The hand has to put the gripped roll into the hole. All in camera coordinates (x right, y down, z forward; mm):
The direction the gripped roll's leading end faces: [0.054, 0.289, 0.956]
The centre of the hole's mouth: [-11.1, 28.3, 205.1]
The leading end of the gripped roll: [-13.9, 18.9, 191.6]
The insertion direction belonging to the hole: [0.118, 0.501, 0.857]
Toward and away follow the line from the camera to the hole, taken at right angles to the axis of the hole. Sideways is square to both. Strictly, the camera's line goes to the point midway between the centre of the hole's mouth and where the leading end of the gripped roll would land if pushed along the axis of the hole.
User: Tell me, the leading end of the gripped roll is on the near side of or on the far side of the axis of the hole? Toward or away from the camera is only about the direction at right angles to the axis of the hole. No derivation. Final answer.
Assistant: far side

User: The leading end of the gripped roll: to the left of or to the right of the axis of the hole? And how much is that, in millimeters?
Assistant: 0.3 mm left

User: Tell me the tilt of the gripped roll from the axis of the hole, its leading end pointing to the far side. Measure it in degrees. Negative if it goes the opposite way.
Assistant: +14
